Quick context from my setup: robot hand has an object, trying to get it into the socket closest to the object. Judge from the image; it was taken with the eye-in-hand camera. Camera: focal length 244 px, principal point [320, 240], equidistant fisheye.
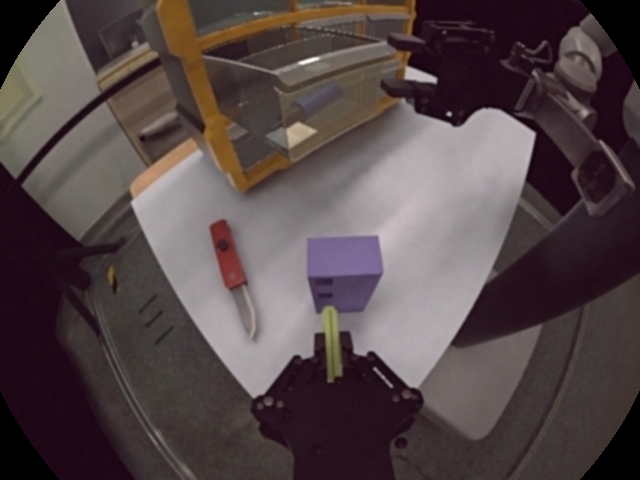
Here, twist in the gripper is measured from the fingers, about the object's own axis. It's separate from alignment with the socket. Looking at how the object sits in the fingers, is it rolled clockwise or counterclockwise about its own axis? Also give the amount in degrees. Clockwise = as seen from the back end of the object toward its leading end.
Can't tell exactly from this view: somewhere between 23° clockwise and 7° counterclockwise. A closer look or another angle would help.

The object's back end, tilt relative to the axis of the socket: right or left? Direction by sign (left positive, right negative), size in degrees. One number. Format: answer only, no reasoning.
-1

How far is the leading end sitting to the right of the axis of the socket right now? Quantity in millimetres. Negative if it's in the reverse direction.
3

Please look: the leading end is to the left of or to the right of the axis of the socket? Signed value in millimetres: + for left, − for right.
-3

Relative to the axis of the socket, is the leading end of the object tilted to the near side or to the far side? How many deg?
Near side, 1°

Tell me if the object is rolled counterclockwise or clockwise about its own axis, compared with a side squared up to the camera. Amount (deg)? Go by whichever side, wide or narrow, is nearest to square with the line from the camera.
Unclear from this view: probably between 21° clockwise and 10° counterclockwise. I'd look again from closer, or from another side.

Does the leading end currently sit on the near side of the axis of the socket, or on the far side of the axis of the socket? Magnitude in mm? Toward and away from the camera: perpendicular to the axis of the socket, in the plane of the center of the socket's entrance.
Unclear from this view: somewhere between 3 mm to the near side and 9 mm to the far side. I'd look again from closer, or from another side.

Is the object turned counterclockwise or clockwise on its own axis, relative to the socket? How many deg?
Unclear from this view: somewhere between 29° clockwise and 1° counterclockwise. I'd look again from closer, or from another side.

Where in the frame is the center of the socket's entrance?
[324, 295]

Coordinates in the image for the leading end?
[328, 307]

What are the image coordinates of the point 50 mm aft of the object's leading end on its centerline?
[331, 372]

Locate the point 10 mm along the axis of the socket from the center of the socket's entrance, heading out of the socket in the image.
[325, 307]

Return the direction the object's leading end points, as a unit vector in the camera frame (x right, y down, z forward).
[-0.04, -0.88, 0.48]

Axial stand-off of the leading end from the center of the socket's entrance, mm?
10 mm

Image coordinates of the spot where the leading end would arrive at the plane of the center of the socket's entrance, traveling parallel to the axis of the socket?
[328, 295]
